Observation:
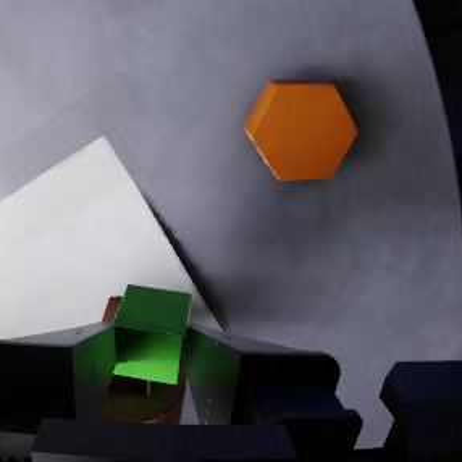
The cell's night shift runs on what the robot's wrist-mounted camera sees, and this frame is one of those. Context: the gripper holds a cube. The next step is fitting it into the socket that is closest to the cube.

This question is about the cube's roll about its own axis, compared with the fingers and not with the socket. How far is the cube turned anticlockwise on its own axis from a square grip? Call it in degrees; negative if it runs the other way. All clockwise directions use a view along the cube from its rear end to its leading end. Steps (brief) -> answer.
Across its leading end, its midline runs from (119, 351) to (181, 362)
Square in the fingers, that would run from (119, 355) to (182, 358)
So it's rolled about 10° clockwise
Final answer: -10
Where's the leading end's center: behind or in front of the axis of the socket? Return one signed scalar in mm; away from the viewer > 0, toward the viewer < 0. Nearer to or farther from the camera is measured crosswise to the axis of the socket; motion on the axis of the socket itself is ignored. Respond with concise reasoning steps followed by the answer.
Leading end at (150, 357), socket at (116, 369)
Gap along the axis ≈ 12.4 mm
Pushed straight in, it lands at (149, 377)
Its miss has a component of 6.8 px toward the viewer
Scale that way ≈ 1.6 px/mm
Offset = 6.8 / 1.6 = 4.2 mm
Final answer: -4.2
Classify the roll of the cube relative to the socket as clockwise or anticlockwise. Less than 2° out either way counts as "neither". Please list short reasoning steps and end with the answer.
Across its leading end, its midline runs from (119, 351) to (181, 362)
Matched to the socket, that would run from (118, 356) to (182, 357)
So it's rolled about 11° clockwise
Final answer: Clockwise
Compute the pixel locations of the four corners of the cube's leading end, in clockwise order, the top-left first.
(126, 331), (185, 340), (177, 385), (112, 374)
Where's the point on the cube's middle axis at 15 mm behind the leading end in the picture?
(152, 330)
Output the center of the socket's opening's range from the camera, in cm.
19.5 cm
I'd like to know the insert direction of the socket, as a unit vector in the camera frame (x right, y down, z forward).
[-0.05, 0.80, 0.60]
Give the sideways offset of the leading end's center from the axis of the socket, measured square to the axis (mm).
15.2 mm
